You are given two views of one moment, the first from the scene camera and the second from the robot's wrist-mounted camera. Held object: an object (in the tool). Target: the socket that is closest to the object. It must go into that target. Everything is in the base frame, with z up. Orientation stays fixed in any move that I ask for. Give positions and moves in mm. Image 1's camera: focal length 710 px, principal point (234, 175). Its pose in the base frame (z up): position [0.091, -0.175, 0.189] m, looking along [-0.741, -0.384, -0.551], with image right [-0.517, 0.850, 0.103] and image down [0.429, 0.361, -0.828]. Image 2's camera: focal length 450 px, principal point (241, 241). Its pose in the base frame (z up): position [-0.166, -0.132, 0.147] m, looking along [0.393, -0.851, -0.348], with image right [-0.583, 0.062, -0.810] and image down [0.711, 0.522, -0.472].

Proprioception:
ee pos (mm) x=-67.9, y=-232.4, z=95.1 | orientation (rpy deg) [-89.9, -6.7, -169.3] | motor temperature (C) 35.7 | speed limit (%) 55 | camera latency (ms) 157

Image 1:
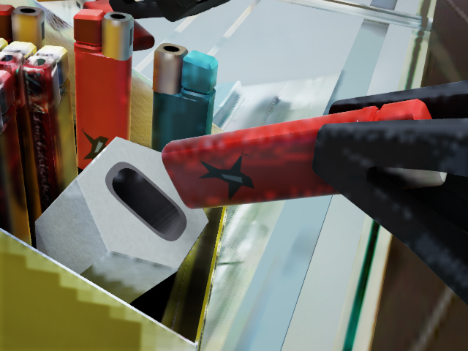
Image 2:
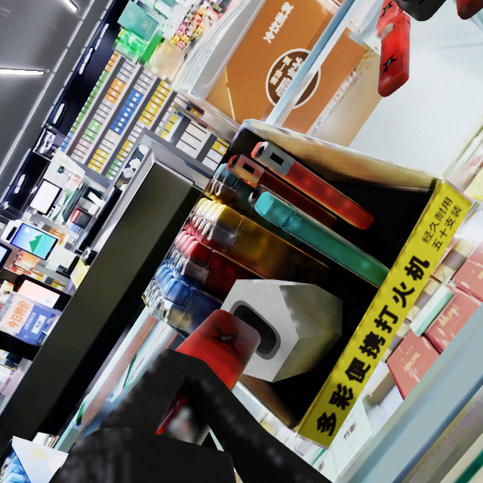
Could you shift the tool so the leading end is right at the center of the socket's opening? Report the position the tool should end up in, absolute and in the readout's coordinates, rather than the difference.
x=-64.9, y=-241.7, z=82.9
